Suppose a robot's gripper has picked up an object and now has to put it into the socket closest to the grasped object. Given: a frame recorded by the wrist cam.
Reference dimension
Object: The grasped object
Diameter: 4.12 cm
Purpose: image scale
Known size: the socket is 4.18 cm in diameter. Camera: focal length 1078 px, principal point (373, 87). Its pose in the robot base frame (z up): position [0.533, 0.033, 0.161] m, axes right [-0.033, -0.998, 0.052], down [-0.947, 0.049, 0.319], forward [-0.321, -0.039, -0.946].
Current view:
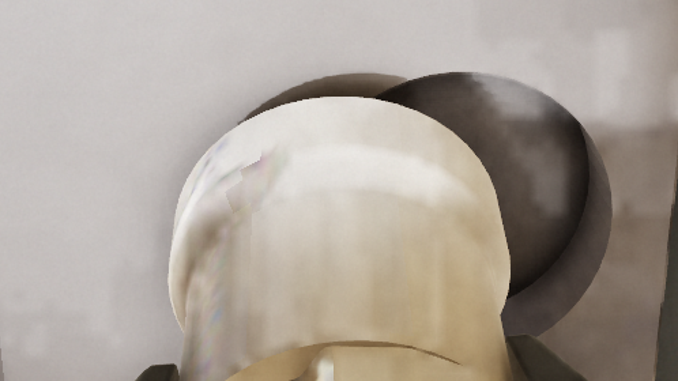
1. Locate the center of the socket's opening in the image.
(456, 223)

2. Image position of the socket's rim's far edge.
(476, 360)

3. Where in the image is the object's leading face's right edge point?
(500, 206)

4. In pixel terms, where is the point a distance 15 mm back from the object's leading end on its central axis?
(342, 314)

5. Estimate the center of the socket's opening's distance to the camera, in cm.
14.3 cm

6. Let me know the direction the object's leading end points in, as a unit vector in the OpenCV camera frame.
[-0.06, -0.53, 0.85]

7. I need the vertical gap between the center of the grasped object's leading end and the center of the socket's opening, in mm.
4.5

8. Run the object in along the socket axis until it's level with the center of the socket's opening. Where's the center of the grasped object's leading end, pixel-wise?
(337, 215)

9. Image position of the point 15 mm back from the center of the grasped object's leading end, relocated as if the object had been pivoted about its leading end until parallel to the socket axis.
(341, 289)

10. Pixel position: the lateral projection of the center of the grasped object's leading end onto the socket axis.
(460, 239)

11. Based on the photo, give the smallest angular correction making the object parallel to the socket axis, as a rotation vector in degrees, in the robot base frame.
[0, 13, 0]

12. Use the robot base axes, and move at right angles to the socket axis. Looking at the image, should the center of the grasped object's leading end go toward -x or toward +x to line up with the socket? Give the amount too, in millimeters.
2.2 mm -x

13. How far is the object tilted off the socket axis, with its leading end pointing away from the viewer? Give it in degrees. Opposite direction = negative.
-13.2

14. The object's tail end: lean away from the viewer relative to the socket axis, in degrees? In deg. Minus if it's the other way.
13.2

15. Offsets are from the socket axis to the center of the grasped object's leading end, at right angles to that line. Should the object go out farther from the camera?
Yes

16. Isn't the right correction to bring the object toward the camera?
No

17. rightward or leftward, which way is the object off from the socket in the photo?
leftward

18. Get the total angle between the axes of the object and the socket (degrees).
13.3
